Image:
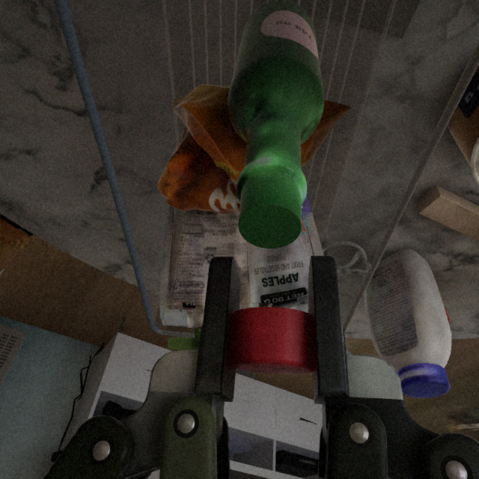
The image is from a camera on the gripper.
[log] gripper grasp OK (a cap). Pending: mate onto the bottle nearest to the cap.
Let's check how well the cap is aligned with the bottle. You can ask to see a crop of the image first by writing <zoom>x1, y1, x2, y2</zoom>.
<zoom>150, 160, 380, 390</zoom>
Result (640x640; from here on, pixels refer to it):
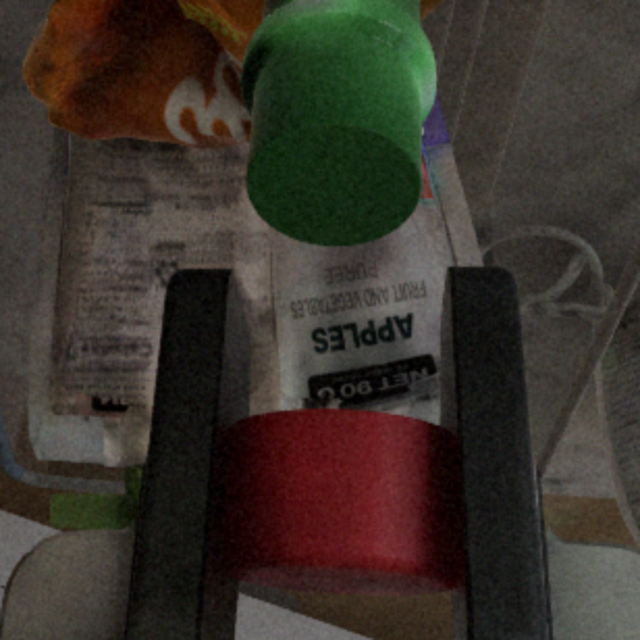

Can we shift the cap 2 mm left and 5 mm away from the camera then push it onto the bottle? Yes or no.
No. That move goes the wrong way. Swing the cap's rear end 17° towards the camera, pivoting on its leading end. Move the cap 2 mm left and 5 mm towards the camera. Then slide it straight on.
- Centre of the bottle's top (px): [332, 189]
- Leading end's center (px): [341, 439]
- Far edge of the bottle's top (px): [330, 247]
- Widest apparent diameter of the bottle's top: 176 px
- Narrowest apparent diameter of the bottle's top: 123 px
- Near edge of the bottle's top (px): [334, 122]
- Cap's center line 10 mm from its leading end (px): [338, 539]
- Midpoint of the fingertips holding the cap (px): [343, 304]
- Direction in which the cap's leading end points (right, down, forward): [0.07, -0.90, 0.43]
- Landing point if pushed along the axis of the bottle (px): [348, 220]
